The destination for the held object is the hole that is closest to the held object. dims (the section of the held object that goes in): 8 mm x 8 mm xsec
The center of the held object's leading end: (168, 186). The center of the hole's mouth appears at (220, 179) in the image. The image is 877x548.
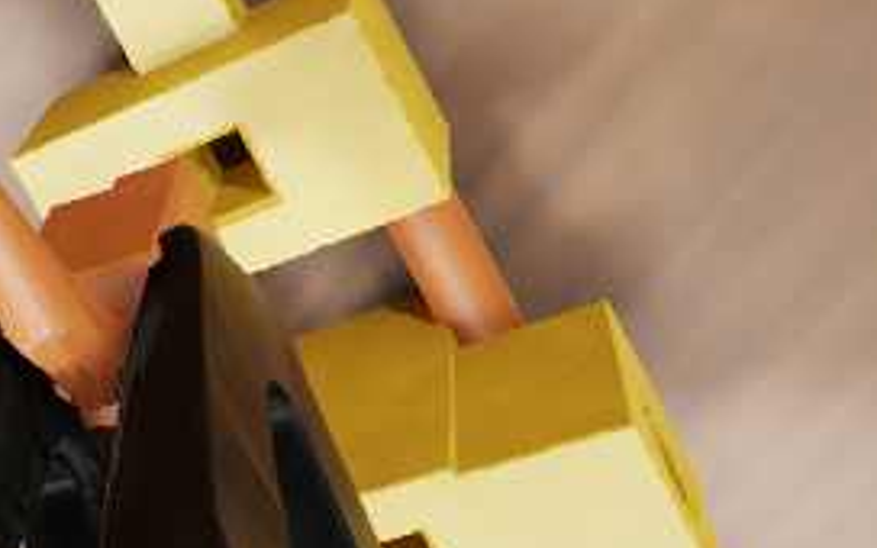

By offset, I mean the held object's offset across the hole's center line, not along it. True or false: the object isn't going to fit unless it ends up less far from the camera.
False
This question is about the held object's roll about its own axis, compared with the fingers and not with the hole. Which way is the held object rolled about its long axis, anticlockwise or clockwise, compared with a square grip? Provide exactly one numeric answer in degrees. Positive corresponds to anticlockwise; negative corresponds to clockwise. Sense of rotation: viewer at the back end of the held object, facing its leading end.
-3.7
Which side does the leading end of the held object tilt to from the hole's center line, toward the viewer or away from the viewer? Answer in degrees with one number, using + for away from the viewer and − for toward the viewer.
-1.9
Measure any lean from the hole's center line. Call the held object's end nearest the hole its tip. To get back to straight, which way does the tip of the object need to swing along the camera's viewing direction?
Away from the camera
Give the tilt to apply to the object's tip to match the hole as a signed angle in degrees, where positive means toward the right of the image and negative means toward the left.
+2.2°
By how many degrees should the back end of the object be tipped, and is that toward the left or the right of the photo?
2.2°, toward the left.
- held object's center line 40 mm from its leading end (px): (88, 424)
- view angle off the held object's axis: 29.3°
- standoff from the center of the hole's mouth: 11.4 mm
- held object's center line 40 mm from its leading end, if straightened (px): (74, 403)
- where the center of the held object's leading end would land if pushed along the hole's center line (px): (186, 143)
